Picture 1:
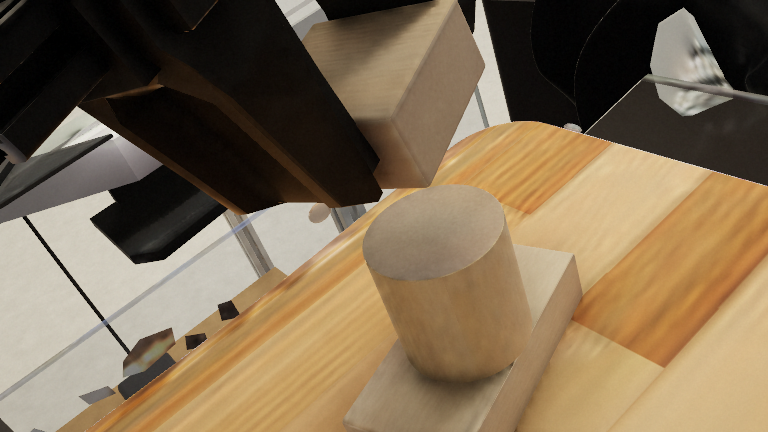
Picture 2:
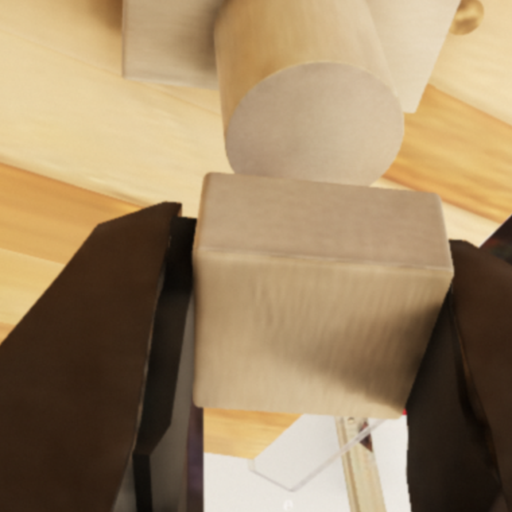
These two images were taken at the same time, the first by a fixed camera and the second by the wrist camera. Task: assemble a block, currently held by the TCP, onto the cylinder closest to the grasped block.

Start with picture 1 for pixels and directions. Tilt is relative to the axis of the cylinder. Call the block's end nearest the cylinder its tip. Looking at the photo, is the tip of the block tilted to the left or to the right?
To the right.

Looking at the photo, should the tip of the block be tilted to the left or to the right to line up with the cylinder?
To the left.

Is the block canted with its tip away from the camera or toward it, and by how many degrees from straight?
Tip away from the camera, 4°

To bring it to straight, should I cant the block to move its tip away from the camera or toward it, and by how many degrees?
Tip toward the camera, 4°

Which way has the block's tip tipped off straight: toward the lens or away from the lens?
Away from the lens, by 4°.

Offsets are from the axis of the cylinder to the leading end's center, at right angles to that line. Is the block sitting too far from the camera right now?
No

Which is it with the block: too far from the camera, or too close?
Too close to the camera, 4 mm.

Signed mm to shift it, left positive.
-2 mm
